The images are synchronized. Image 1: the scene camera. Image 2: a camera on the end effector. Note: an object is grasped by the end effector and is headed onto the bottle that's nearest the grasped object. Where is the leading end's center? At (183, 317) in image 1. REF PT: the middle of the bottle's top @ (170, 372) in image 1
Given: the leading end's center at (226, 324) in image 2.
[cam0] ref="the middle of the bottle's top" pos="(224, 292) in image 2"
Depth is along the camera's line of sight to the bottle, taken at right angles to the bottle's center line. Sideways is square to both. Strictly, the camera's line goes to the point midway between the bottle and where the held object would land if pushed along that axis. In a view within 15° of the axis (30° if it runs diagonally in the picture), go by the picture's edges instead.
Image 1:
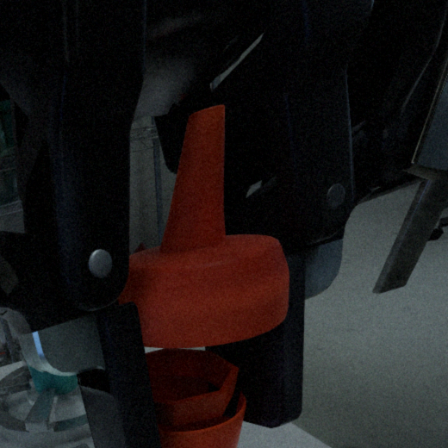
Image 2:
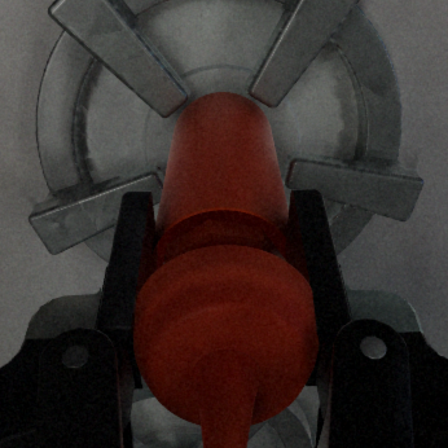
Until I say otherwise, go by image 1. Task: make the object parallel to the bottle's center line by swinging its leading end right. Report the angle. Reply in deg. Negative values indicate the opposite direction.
1
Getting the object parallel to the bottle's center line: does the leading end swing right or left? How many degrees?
1° right
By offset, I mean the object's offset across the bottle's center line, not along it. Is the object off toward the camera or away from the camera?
toward the camera
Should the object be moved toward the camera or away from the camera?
away from the camera
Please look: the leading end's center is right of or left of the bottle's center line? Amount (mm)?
1.9 mm right
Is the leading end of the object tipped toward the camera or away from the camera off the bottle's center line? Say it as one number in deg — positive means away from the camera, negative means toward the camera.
0
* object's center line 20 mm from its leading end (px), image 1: (194, 205)
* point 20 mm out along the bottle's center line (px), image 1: (176, 289)
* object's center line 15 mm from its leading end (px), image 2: (229, 380)
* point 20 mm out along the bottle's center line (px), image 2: (228, 354)
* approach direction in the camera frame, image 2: [-0.06, -0.44, 0.90]
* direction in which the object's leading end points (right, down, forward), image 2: [-0.04, -0.44, 0.90]
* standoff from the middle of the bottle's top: 14.6 mm
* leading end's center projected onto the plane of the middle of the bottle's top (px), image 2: (223, 281)
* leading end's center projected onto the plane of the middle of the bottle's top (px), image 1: (178, 375)
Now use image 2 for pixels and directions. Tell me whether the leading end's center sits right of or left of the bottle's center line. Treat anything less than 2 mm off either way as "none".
none
